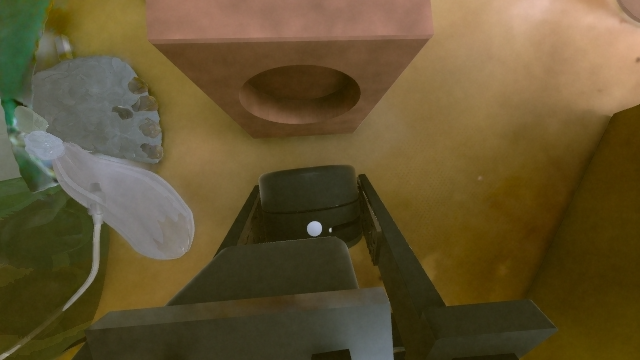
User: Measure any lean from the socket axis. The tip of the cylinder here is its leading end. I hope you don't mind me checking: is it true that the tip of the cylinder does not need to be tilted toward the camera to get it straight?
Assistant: Yes

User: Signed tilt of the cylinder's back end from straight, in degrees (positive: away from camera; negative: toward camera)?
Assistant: +4°

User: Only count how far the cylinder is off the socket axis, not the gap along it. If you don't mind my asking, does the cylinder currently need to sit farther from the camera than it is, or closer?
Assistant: closer

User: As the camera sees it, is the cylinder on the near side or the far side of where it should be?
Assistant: the far side

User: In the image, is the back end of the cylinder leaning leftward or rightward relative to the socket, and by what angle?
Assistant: Rightward, 2°
